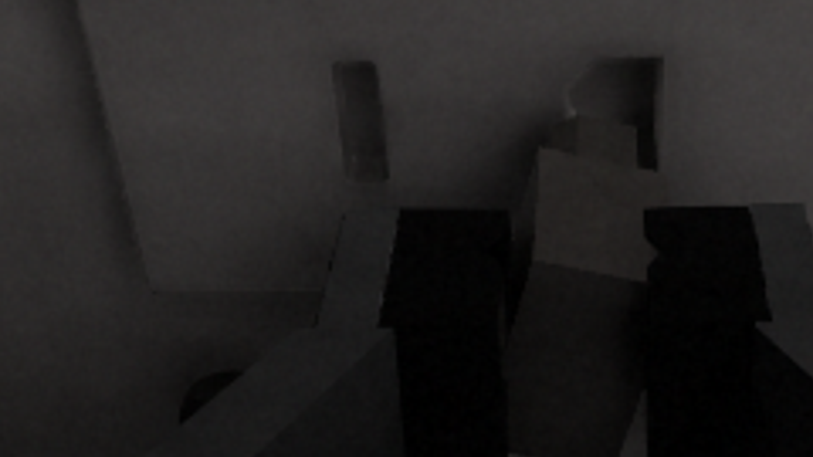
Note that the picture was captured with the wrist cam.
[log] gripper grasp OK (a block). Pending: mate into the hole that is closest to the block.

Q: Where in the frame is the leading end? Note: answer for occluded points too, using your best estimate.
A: x=576, y=184

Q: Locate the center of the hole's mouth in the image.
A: x=614, y=127

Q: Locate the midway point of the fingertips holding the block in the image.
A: x=577, y=254

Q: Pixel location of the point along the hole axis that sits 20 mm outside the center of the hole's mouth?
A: x=617, y=268

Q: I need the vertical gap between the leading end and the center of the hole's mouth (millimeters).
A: 7

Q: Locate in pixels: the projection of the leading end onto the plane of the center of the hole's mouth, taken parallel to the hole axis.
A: x=576, y=138

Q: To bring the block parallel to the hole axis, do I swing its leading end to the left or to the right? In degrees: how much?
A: 0.4° right

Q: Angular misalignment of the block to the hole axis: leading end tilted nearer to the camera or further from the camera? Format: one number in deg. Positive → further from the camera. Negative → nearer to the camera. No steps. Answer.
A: 6.2

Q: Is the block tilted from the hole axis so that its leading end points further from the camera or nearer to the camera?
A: Further
